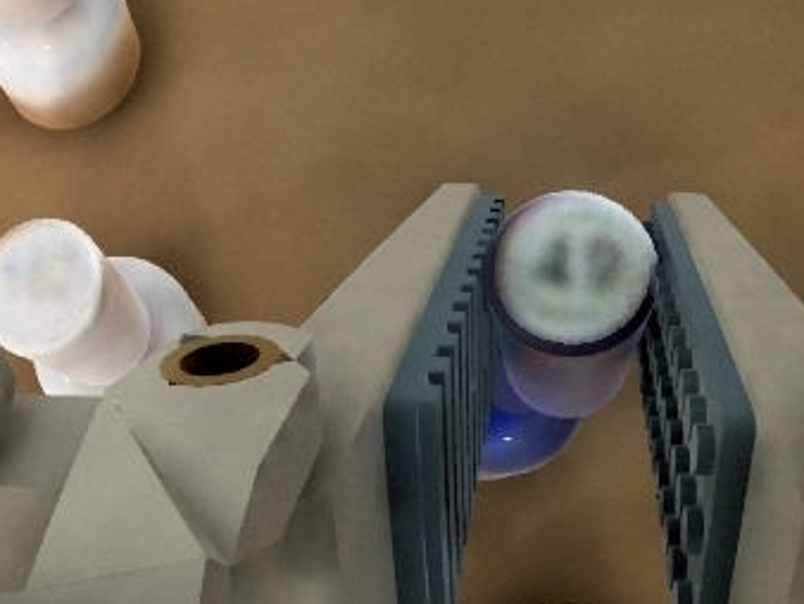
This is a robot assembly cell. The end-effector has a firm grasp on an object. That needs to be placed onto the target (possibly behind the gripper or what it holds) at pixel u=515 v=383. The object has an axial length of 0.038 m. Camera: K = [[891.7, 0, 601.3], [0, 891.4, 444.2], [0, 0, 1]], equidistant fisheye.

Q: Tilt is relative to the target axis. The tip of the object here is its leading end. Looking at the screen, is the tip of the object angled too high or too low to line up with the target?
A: Too low

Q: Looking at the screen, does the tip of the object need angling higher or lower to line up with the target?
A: Higher

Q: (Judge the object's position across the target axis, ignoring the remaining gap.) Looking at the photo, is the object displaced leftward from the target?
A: No

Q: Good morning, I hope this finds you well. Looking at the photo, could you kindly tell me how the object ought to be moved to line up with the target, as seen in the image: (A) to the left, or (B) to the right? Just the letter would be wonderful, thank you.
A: A

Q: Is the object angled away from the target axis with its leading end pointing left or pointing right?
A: Right

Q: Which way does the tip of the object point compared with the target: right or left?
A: Right

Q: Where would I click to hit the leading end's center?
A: (566, 358)

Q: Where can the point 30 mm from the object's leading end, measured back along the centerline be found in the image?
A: (570, 292)

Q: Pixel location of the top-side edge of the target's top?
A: (516, 328)

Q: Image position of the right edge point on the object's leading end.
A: (628, 357)

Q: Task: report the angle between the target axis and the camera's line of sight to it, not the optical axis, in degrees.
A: 14°

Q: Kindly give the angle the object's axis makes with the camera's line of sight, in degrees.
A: 13°

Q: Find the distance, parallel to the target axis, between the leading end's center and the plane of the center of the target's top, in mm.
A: Can't tell exactly when looking along the axis: about 19 to 35 mm. A side view would settle it.

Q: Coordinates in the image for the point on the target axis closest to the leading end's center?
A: (553, 360)

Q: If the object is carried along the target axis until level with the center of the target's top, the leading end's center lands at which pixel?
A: (525, 382)
